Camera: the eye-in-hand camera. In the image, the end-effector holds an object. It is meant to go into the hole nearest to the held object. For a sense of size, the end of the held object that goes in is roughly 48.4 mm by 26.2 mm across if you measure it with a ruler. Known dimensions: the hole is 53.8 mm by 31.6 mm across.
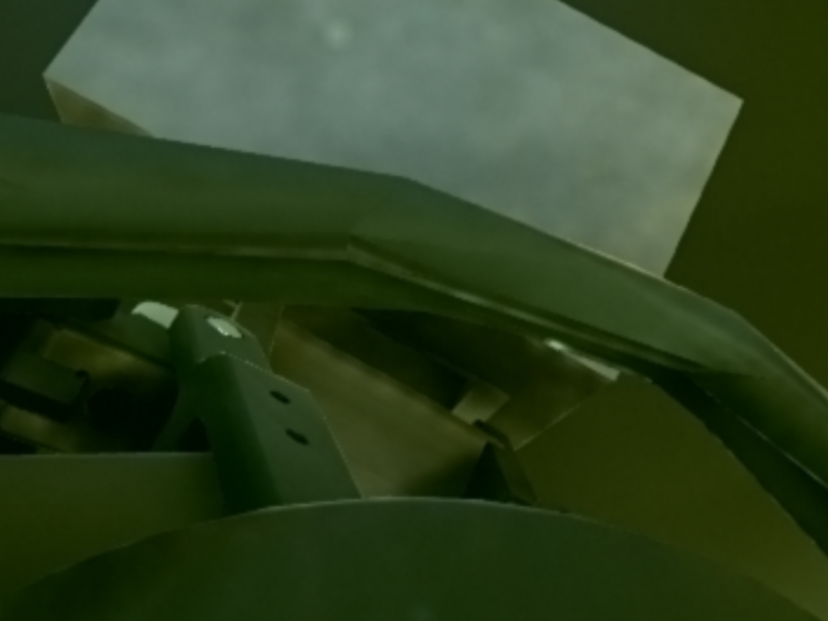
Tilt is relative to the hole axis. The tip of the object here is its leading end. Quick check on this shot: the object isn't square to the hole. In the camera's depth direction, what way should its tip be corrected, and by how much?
Toward the camera, 4.0°
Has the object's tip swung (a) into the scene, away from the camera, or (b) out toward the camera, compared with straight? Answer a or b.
a
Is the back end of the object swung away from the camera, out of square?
No
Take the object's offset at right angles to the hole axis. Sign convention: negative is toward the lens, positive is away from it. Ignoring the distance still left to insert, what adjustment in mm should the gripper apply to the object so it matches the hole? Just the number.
17.8
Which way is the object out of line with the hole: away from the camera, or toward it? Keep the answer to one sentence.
It is out of line toward the camera.
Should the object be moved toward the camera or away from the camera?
away from the camera
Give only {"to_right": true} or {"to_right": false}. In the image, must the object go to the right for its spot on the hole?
{"to_right": false}
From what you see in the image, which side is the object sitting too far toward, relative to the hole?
The right
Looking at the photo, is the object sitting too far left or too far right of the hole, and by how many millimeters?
Too far right, 9.7 mm
